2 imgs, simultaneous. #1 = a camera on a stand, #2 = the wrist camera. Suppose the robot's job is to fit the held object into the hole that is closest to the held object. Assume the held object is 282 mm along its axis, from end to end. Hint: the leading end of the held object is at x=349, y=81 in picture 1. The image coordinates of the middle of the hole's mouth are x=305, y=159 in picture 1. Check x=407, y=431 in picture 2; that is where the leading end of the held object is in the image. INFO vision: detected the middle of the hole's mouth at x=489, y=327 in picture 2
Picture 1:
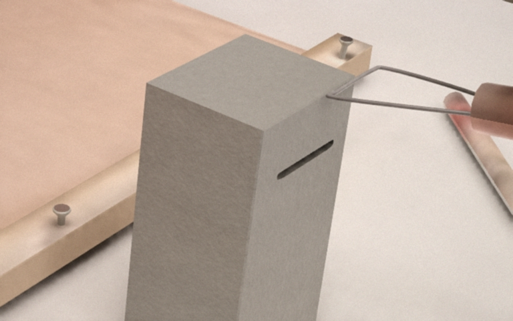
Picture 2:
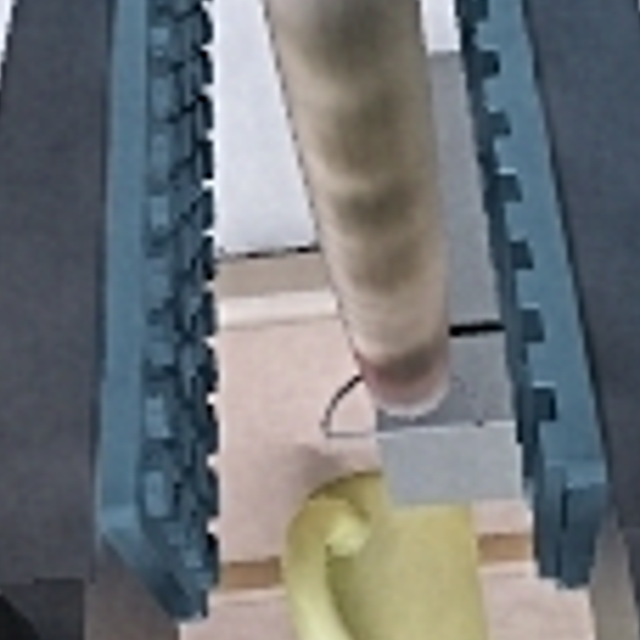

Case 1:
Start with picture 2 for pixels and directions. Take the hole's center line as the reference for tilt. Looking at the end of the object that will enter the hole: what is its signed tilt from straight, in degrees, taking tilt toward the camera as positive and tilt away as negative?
-11°

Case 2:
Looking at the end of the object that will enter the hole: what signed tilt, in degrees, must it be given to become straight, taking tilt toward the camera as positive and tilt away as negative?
11°

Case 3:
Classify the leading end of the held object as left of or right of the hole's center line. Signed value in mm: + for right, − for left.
-21

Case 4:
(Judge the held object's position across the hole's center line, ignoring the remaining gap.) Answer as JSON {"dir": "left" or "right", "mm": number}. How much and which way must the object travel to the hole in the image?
{"dir": "right", "mm": 21}

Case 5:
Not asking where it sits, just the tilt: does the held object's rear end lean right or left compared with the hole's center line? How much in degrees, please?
1° right

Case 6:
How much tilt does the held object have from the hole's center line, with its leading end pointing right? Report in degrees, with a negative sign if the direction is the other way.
-1

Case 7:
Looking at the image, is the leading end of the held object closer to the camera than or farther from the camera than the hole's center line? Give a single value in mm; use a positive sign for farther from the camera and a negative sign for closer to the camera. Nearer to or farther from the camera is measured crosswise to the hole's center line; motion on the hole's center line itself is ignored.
-23

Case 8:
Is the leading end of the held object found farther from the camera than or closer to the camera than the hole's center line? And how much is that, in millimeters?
23 mm closer
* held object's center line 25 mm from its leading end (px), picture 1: x=412, y=92
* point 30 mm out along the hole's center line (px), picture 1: x=380, y=190
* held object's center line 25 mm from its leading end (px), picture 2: x=401, y=405
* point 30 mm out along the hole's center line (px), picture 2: x=485, y=264
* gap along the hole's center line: 1 mm
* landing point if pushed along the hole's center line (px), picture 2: x=407, y=433
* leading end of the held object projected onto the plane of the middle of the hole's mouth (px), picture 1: x=346, y=80

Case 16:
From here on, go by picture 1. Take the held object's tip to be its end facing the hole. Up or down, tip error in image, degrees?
Down 9°

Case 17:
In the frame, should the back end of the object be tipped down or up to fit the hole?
down
